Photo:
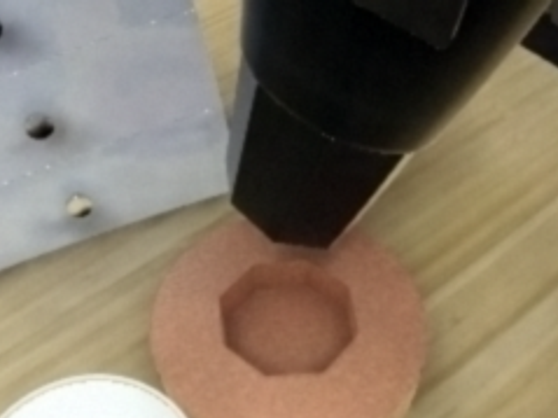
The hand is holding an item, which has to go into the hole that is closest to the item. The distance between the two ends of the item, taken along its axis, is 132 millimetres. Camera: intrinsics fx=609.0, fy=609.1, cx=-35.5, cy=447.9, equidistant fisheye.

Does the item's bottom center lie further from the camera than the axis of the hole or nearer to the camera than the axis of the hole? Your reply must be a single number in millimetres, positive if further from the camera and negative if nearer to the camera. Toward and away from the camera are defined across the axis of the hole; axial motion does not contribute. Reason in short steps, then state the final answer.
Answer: Bottom at (291, 189), hole at (287, 314)
Gap along the axis ≈ 44.5 mm
Pushed straight in, it lands at (298, 268)
Its miss has a component of 45.8 px further from the camera
Scale that way ≈ 1.89 px/mm
Offset = 45.8 / 1.89 = 24.2 mm
Answer: 24.2

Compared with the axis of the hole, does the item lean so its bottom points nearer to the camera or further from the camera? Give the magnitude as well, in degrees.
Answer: 11° further

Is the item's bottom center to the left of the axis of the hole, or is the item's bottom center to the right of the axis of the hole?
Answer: right

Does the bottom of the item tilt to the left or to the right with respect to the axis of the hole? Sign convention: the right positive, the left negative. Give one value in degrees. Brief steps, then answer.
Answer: Bottom at (291, 189)
50 mm back along its center line: (333, 98)
If it were straight, that would be at (274, 75)
The difference has a component of 53.3 px to the right
At about 3.09 px/mm, that's 53.3 / 3.09 = 17.2 mm
Its top leans asin(17.2 / 50) = 20° that way, so its bottom points to the left
Answer: -20

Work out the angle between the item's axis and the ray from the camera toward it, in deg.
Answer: 42

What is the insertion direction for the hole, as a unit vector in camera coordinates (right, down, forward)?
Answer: [0.46, 0.42, 0.78]

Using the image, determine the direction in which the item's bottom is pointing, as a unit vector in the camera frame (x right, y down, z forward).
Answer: [0.17, 0.21, 0.96]
